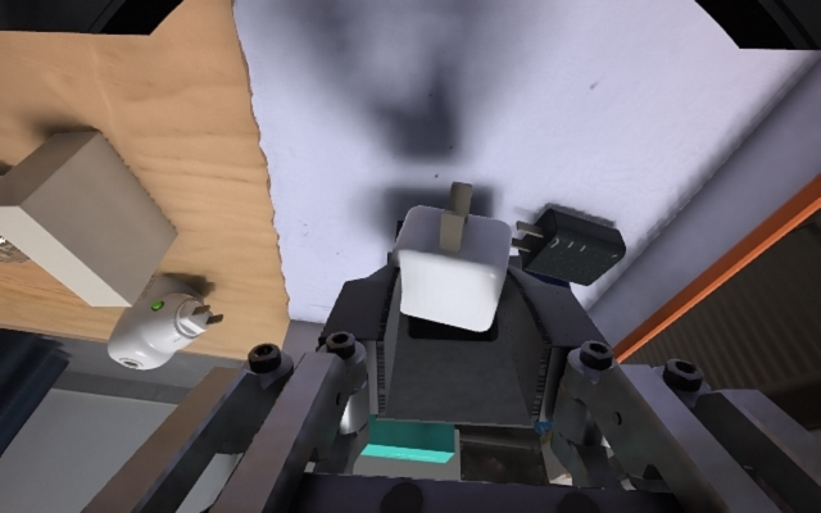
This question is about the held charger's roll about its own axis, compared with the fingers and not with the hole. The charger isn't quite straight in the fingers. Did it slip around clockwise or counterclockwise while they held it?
It slipped around clockwise, 13 degrees.
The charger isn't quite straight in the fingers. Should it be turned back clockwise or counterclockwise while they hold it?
It should be turned back counterclockwise, 13 degrees.
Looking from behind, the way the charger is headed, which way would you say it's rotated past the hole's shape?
Clockwise.
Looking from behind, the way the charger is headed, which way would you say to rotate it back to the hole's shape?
Counterclockwise.
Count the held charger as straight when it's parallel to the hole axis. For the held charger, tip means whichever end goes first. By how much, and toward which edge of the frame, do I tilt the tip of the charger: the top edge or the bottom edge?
17° toward the top edge
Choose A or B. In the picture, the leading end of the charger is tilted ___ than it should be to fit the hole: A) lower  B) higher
A
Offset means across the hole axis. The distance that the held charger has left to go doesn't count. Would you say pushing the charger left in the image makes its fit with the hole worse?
Yes
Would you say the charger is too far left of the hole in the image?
Yes
